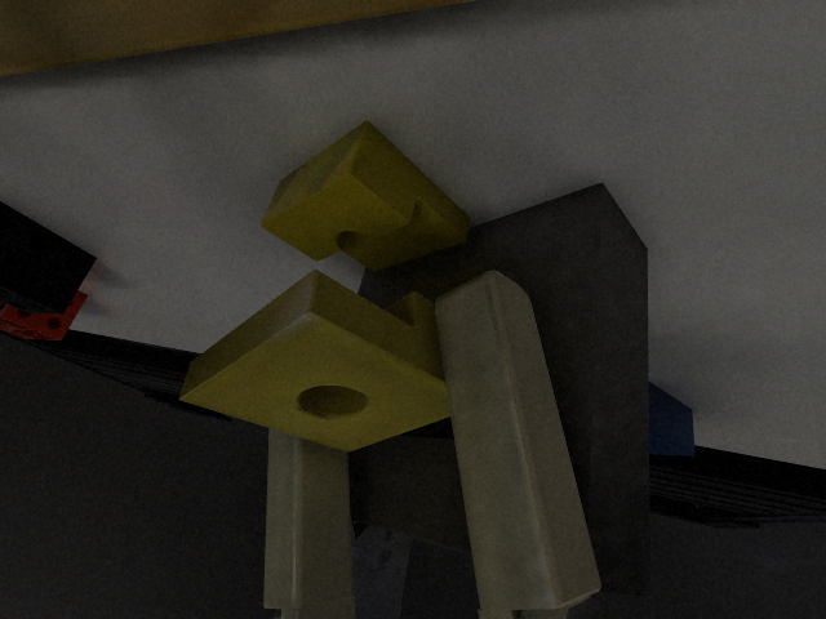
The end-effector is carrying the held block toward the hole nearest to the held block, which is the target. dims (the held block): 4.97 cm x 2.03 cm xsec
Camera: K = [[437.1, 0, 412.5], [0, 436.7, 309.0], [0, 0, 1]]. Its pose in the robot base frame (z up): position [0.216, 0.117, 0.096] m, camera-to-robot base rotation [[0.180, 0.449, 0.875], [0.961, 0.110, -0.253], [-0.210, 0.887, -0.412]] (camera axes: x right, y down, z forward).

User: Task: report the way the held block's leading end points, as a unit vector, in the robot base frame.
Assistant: [0.84, 0.55, 0.00]
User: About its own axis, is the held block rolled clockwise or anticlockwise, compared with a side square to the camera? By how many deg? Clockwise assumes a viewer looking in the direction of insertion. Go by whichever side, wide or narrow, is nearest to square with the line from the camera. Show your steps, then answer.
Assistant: Across its leading end, its midline runs from (409,364) to (409,431)
Square to the camera, that would run from (424,363) to (394,430)
So it's rolled about 35° anticlockwise
So: Anticlockwise, 35°
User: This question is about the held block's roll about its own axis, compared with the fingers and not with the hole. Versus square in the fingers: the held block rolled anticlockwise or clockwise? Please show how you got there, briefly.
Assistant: Across its leading end, its midline runs from (409,364) to (409,431)
Square in the fingers, that would run from (410,364) to (408,432)
So it's rolled about 2° anticlockwise
So: Anticlockwise
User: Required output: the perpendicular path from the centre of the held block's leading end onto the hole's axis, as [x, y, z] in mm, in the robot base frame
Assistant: [-0.4, 0.6, -2.4]
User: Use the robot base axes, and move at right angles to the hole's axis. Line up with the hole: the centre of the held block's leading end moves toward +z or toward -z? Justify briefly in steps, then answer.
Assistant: Move toward the bottom of the picture ≈ -2.5 mm, along [0.17, -0.27, 0.95]
Move away from the viewer ≈ 0.1 mm, along [0.51, -0.80, -0.32]
z: -2.5 × 0.95 + 0.1 × -0.32 = -2.4 mm
So: -z
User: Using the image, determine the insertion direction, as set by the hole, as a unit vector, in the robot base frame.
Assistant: [0.84, 0.54, 0.00]
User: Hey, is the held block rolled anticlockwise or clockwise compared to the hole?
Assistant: Anticlockwise
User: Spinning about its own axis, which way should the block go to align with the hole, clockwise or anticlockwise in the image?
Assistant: It should go clockwise.
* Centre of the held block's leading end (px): (409,396)
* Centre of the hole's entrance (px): (441,402)
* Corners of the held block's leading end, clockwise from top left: (353,390), (478,332), (486,404), (348,453)
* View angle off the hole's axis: 44°
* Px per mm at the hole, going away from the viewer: 2.4
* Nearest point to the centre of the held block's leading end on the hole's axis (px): (412,388)
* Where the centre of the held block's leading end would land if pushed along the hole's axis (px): (437,409)
